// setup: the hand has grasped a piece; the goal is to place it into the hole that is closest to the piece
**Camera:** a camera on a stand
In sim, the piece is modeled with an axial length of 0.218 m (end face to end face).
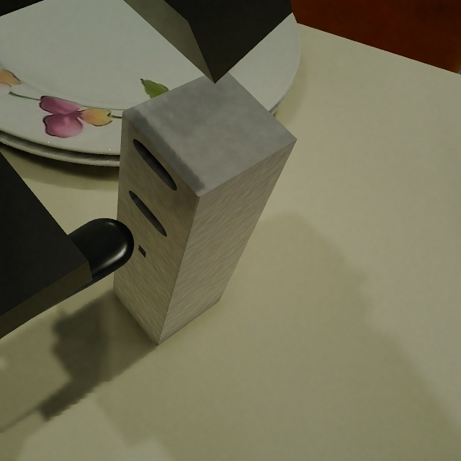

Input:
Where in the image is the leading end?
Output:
(128, 228)
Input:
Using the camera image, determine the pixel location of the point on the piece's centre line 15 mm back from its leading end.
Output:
(93, 251)
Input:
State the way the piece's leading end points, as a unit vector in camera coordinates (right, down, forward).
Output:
[0.73, -0.54, 0.41]
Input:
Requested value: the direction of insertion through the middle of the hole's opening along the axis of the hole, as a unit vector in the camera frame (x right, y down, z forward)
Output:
[0.73, -0.48, 0.48]
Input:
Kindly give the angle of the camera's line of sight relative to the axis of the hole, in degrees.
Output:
68 degrees
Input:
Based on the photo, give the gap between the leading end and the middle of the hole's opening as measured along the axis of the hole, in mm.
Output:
9.9 mm
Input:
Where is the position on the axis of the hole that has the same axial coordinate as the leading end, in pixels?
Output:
(125, 226)
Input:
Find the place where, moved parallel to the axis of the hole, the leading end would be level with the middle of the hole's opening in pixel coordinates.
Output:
(150, 215)
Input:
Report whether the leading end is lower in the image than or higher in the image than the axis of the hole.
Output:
Lower
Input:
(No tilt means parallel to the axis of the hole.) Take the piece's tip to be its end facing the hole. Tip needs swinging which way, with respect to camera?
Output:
Away from the camera.
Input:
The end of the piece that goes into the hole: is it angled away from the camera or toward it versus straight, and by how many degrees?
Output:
Toward the camera, 4°
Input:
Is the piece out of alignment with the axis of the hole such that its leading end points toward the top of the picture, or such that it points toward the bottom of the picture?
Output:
Up
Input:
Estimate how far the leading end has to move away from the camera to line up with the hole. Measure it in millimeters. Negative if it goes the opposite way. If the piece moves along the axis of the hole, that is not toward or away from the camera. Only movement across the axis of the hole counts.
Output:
1.6
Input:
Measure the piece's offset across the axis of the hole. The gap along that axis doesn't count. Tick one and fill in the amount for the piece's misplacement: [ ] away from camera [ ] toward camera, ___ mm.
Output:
Toward camera, 1.6 mm
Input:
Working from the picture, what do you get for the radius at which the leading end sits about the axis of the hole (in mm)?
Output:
2.0 mm
